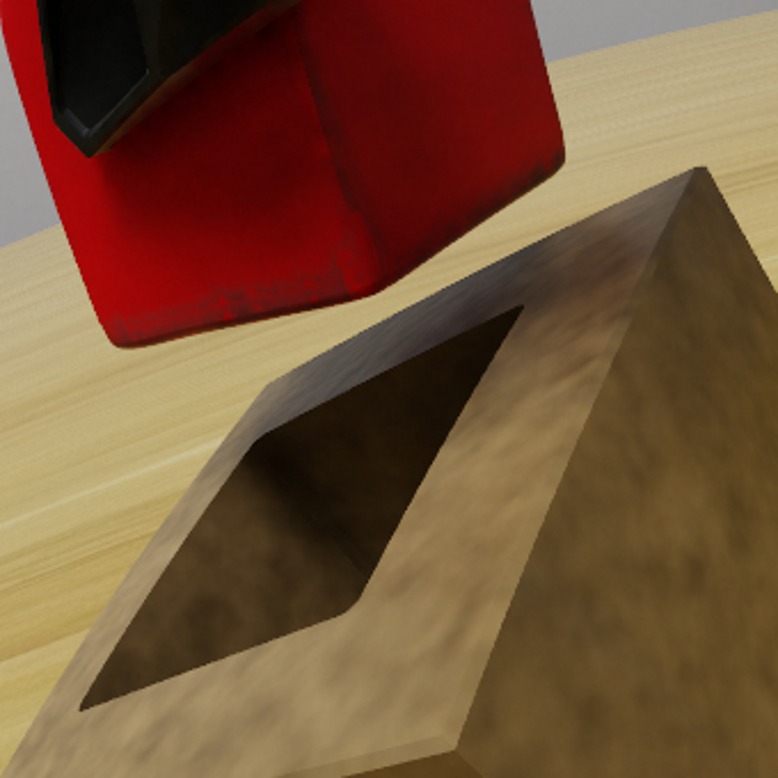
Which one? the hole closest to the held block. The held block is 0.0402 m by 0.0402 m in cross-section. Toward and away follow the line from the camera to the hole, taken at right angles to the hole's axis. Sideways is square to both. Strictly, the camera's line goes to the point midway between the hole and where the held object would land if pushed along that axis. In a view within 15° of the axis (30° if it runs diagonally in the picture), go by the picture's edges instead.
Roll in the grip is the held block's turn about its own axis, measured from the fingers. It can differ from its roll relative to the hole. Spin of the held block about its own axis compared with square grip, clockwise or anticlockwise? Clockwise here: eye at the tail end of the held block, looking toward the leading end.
clockwise
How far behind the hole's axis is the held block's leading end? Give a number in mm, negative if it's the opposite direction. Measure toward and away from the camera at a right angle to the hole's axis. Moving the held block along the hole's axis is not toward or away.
22.3
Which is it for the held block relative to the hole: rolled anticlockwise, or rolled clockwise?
clockwise
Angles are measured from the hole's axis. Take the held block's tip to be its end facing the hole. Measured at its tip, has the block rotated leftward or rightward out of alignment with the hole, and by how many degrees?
Leftward, 15°
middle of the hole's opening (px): (291, 502)
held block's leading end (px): (342, 255)
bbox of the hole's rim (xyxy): [73, 301, 528, 714]
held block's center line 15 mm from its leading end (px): (300, 122)
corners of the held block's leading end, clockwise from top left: (106, 360), (319, 225), (577, 165), (378, 301)
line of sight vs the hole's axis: 74°
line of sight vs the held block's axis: 80°
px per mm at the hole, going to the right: 10.7
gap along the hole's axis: 11.1 mm
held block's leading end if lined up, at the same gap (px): (215, 408)
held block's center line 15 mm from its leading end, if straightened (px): (267, 140)
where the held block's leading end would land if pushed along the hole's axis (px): (398, 336)
